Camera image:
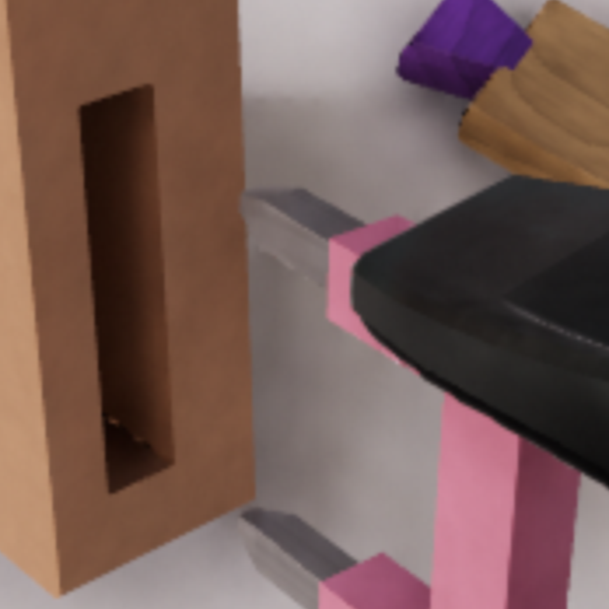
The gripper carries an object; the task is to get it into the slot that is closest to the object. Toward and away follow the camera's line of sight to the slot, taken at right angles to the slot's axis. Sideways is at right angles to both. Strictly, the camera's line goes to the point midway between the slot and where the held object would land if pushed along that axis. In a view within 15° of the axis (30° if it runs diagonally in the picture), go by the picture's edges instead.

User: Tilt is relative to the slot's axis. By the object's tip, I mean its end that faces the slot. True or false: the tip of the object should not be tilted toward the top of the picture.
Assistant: True

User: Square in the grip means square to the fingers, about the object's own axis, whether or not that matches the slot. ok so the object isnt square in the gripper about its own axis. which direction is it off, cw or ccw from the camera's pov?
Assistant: cw

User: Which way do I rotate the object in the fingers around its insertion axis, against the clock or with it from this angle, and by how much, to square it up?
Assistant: Against the clock, 2.6°

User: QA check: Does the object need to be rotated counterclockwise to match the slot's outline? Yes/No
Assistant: Yes

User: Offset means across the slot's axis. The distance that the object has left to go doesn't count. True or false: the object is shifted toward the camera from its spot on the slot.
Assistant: False
